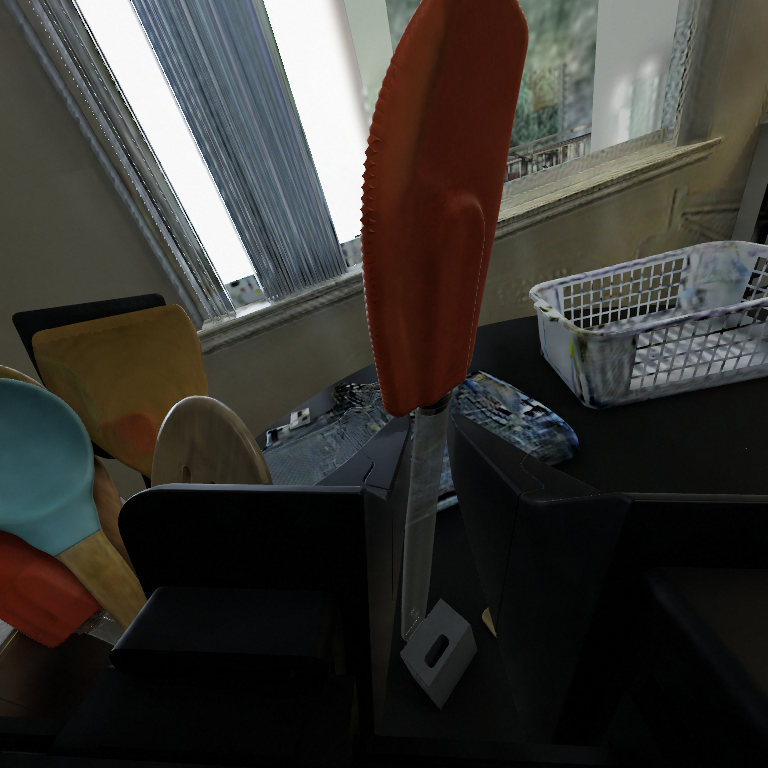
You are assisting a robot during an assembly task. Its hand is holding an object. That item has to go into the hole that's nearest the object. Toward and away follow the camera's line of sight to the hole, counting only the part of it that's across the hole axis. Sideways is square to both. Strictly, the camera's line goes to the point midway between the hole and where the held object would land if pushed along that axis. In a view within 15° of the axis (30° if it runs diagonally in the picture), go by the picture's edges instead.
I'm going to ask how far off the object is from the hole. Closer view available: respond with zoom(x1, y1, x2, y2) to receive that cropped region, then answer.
zoom(320, 560, 460, 700)
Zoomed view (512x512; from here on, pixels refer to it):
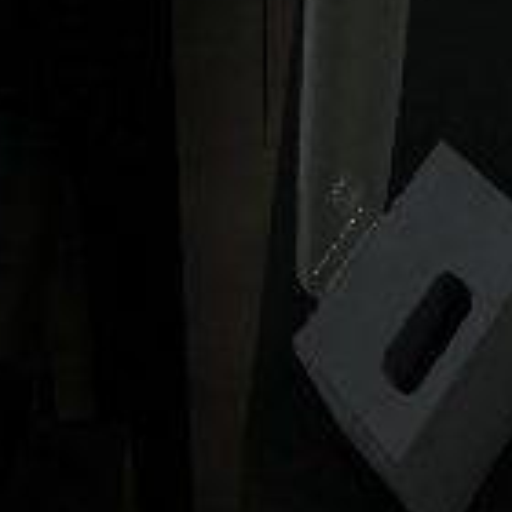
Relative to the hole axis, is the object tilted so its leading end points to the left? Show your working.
Leading end at (341, 247)
50 mm back along its center line: (353, 99)
If it were straight, that would be at (266, 90)
The difference has a component of 75.6 px to the right
At about 7.34 px/mm, that's 75.6 / 7.34 = 10.3 mm
Its rear end leans asin(10.3 / 50) = 12° that way, so its leading end points to the left
So: Yes
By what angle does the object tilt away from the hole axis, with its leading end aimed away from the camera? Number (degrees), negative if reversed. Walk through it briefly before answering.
Leading end at (341, 247)
50 mm back along its center line: (353, 99)
If it were straight, that would be at (266, 90)
The difference has a component of 46.7 px nearer to the camera
At about 7.25 px/mm, that's 46.7 / 7.25 = 6.4 mm
Its rear end leans asin(6.4 / 50) = 7° that way, so its leading end points further from the camera
So: 7
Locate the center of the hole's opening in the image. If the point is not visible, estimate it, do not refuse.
(427, 331)
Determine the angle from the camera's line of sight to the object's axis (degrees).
19
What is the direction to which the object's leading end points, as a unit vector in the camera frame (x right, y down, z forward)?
[0.02, 0.83, 0.56]
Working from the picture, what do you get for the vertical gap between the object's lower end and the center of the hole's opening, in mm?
36.4
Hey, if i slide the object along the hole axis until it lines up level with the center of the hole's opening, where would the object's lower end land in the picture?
(384, 337)
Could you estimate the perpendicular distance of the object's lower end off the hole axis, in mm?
7.8
